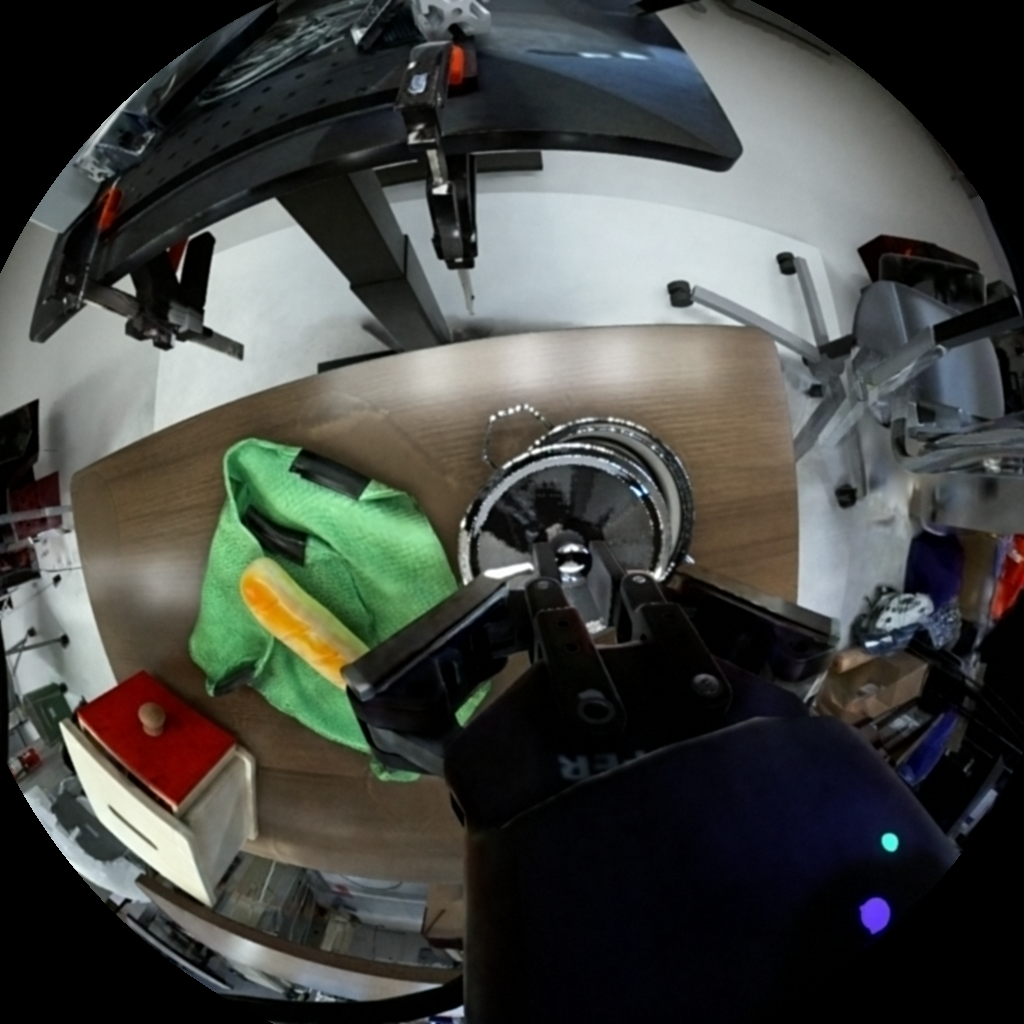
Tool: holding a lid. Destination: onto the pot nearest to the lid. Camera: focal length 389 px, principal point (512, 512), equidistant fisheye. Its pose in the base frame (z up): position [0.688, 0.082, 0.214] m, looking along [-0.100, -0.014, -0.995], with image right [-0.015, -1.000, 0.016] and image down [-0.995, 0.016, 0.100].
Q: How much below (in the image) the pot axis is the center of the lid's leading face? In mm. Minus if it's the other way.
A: +12.5
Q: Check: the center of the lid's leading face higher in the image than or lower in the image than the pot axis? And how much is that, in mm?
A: lower, 12.5 mm
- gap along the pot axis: 12.6 mm
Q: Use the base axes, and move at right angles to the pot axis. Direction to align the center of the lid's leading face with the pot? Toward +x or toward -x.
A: +x
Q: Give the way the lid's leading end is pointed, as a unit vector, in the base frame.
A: [0.20, 0.00, -0.98]
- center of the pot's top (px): (603, 521)
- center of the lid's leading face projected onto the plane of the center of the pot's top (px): (564, 547)
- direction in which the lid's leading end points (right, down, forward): [-0.02, -0.30, 0.95]
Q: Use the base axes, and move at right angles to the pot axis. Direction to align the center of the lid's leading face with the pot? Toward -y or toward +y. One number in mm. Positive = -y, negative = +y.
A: +19.3
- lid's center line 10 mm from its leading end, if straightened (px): (572, 557)
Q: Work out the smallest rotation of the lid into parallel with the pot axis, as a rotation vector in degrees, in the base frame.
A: [0, 12, 0]
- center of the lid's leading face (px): (568, 552)
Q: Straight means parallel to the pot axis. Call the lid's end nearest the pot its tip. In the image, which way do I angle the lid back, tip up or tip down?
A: Tip down
